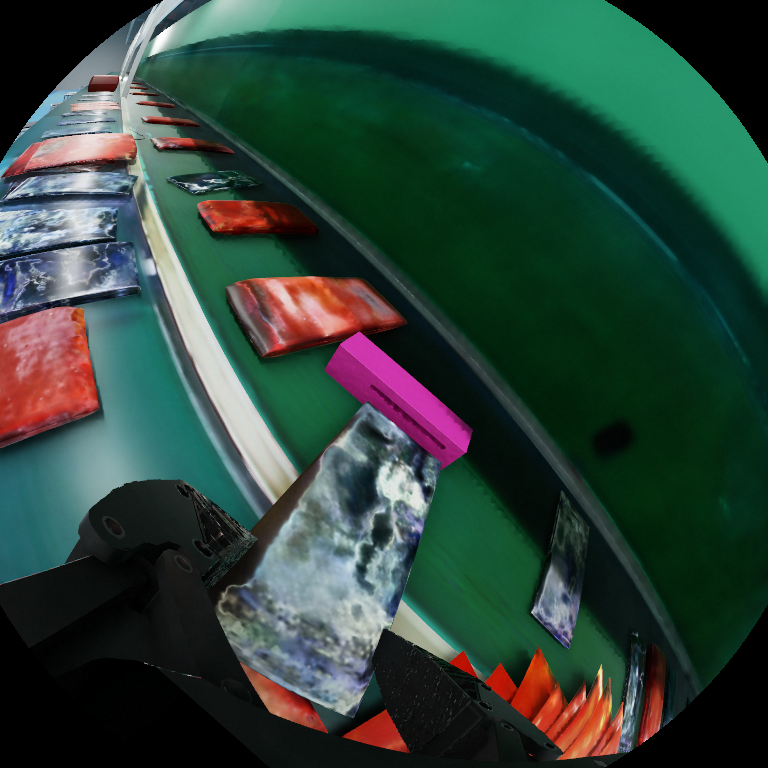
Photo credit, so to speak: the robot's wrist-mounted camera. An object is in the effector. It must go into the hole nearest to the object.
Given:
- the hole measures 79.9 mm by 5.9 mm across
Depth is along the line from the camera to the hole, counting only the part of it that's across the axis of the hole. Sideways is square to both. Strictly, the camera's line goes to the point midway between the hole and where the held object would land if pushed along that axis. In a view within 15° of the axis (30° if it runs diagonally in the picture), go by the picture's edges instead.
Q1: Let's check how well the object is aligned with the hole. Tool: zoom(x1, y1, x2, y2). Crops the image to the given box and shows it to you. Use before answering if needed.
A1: zoom(110, 348, 530, 768)
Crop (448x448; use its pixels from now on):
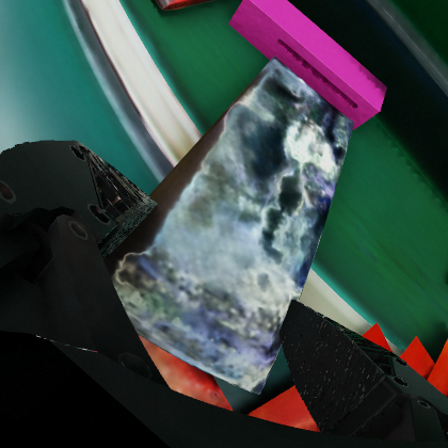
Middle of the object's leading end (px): (314, 90)
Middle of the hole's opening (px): (317, 74)
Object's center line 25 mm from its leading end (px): (305, 108)
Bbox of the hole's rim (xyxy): [277, 39, 356, 107]
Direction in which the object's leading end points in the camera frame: [0.30, -0.34, 0.89]
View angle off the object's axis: 33°
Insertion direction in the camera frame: [0.40, -0.45, 0.80]
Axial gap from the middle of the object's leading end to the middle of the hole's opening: 8.6 mm
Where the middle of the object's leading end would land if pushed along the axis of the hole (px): (318, 84)
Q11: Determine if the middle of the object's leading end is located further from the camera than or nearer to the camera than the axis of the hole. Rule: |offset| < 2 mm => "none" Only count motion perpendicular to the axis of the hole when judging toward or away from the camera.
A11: Further
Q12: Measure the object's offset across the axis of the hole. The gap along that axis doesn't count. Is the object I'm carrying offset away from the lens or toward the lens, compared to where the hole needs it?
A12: It's offset away from the lens.
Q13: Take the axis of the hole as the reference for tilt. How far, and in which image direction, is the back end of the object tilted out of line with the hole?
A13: 2° to the right
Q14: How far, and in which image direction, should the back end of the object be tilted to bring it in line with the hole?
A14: 2° to the left
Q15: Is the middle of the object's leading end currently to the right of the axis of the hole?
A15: Yes
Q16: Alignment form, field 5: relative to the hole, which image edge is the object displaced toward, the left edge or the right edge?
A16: Right edge
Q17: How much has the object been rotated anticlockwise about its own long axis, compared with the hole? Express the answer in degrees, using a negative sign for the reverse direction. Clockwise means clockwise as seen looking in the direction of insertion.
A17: 0
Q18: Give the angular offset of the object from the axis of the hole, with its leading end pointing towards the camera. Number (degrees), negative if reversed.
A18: -9
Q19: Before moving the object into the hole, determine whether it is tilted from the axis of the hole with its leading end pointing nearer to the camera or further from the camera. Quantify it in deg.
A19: 9° further
